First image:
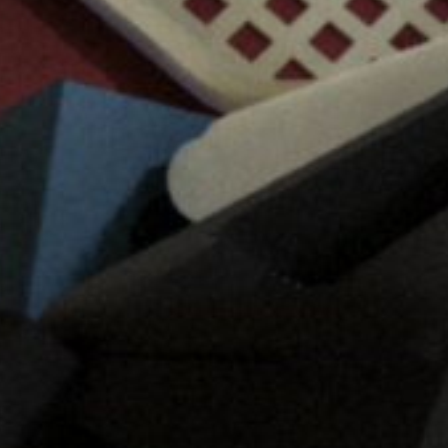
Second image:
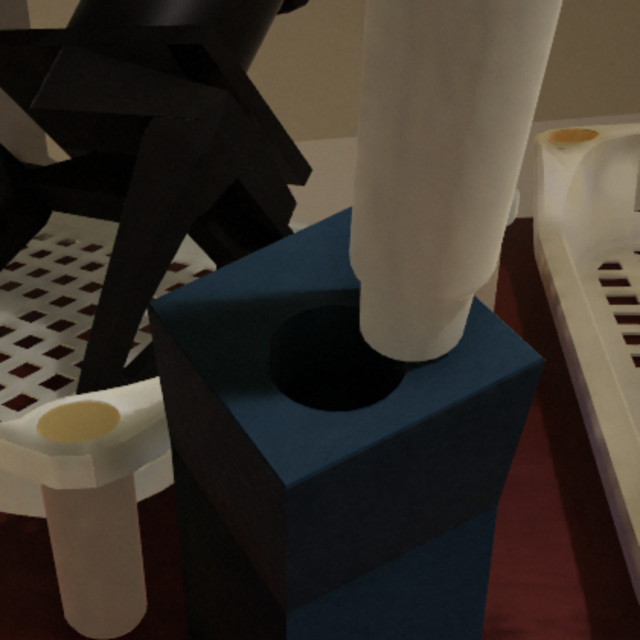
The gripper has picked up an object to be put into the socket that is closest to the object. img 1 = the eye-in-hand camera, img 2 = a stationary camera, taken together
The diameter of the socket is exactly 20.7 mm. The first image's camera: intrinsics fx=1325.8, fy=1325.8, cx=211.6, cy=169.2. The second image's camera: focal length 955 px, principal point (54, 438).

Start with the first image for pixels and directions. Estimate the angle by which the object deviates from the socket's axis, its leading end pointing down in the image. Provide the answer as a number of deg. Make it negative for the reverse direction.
0
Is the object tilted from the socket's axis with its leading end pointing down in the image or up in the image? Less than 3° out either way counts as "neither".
neither
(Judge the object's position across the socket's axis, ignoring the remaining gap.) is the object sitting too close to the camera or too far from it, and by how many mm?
too far from the camera, 6.2 mm
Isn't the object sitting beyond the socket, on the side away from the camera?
Yes
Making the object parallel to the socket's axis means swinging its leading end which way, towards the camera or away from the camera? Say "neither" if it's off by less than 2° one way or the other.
neither
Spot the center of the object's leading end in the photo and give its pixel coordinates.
(206, 181)
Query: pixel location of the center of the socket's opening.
(185, 248)
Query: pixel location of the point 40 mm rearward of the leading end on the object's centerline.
(332, 146)
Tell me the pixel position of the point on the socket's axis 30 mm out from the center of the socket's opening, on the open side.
(273, 231)
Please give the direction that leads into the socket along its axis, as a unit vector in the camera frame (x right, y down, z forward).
[-0.46, 0.14, 0.88]
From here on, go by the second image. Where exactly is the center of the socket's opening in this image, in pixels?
(335, 356)
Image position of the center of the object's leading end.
(411, 323)
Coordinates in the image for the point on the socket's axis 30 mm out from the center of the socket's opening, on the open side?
(344, 203)
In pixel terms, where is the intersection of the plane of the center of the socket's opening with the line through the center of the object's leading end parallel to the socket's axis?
(410, 328)
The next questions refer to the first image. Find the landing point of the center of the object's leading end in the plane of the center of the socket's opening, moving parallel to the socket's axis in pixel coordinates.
(202, 182)
